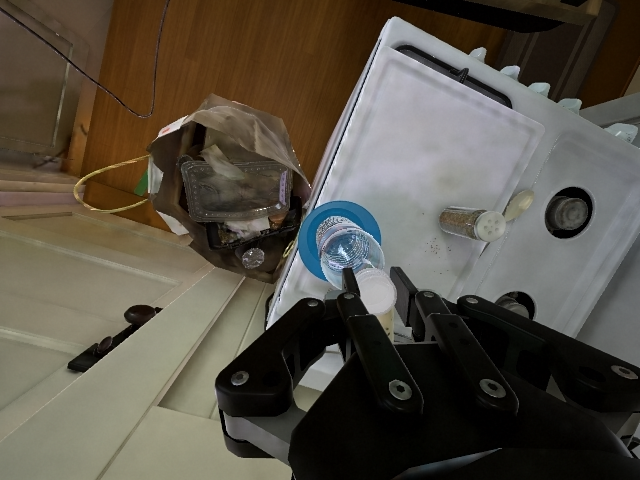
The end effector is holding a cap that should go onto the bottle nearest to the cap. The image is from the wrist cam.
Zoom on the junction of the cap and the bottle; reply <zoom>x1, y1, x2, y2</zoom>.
<zoom>320, 220, 420, 320</zoom>
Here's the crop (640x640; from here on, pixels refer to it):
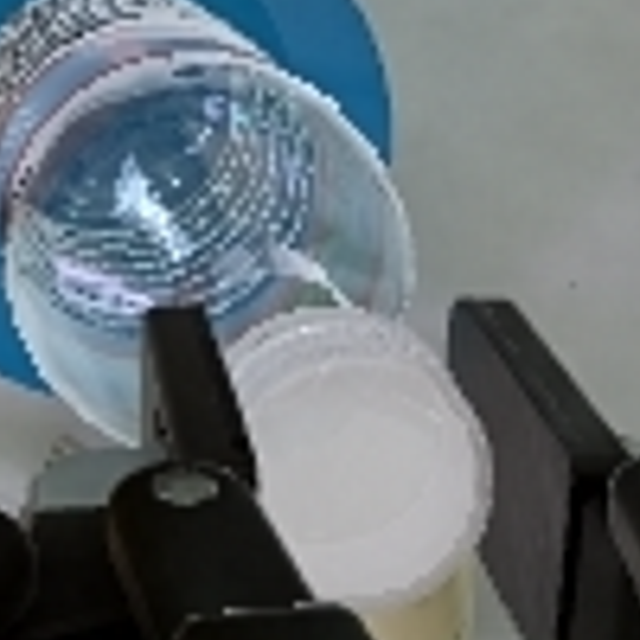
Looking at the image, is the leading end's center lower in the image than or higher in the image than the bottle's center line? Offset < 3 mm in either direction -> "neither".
Higher
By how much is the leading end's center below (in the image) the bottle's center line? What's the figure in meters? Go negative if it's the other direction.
-0.004
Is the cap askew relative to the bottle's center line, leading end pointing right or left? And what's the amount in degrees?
Right, 4°
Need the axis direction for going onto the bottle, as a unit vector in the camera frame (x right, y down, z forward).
[-0.07, -0.19, 0.98]
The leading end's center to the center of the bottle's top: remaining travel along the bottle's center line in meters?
0.033 m
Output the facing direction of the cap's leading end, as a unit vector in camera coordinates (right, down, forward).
[0.01, -0.15, 0.99]
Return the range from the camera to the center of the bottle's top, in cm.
20.5 cm
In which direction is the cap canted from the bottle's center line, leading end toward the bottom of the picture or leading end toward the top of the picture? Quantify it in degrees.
Down, 2°
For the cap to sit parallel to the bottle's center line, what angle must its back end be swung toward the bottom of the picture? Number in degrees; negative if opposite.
+2
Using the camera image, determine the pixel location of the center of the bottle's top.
(278, 367)
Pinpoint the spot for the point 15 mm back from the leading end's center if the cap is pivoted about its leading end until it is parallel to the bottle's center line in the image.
(369, 495)
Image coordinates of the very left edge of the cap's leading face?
(191, 436)
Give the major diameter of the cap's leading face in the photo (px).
271 px
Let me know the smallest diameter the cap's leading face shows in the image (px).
256 px
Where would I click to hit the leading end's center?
(327, 436)
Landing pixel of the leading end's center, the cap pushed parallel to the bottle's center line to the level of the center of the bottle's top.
(256, 337)
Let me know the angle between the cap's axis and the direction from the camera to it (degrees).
22°
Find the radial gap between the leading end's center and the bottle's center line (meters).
0.005 m
